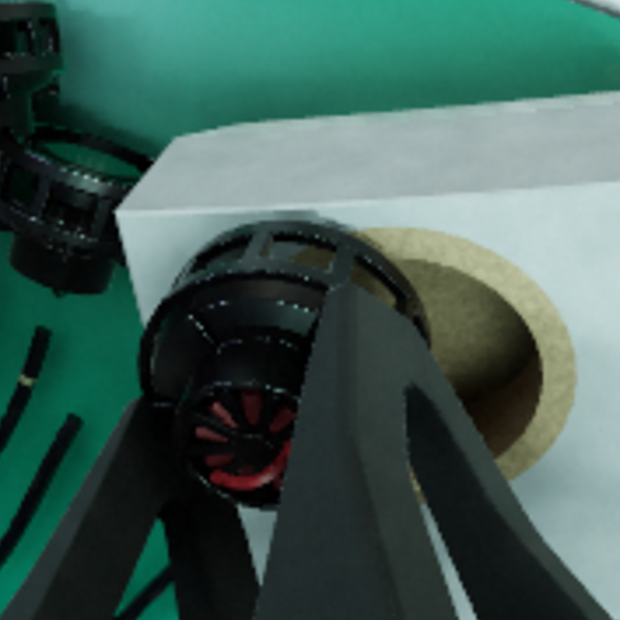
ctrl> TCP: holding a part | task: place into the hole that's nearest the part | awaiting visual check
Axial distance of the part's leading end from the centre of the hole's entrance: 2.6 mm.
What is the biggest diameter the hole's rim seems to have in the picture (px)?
274 px

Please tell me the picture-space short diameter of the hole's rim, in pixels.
220 px

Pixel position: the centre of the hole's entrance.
(404, 377)

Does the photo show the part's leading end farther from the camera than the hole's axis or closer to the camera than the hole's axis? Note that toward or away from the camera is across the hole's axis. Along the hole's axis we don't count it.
closer

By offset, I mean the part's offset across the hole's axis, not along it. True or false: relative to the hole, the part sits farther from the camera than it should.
False

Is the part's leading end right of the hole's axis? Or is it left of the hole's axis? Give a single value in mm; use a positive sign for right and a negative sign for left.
-16.6

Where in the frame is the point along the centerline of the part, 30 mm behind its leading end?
(246, 470)

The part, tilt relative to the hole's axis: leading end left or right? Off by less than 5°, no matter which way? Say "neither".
neither

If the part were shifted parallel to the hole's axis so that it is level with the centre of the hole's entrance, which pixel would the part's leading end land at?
(301, 325)

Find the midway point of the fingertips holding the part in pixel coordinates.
(265, 362)

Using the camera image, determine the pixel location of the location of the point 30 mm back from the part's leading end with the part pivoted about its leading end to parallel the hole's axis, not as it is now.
(243, 465)

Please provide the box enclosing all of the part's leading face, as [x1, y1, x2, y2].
[170, 218, 431, 437]

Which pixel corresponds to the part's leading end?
(297, 335)

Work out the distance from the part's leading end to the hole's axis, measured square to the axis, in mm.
17.0 mm
